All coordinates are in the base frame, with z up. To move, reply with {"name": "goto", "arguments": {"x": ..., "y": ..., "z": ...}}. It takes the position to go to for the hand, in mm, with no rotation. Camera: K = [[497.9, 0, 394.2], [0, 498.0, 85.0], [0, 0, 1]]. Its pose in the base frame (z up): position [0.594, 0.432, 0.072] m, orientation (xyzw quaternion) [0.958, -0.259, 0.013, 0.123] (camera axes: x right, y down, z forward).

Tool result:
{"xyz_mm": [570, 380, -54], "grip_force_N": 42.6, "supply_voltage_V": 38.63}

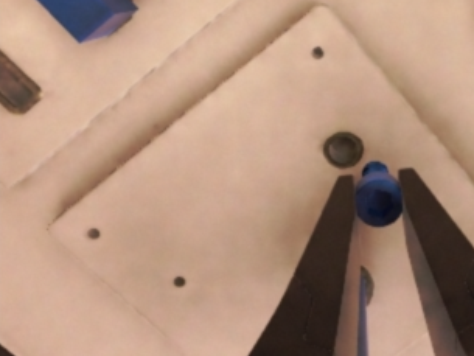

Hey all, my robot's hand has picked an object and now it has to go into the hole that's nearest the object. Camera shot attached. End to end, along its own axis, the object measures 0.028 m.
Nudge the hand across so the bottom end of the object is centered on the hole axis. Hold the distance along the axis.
{"name": "goto", "arguments": {"x": 565, "y": 391, "z": -54}}
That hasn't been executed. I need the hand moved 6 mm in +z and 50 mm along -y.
{"name": "goto", "arguments": {"x": 570, "y": 330, "z": -48}}
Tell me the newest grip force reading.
42.6 N
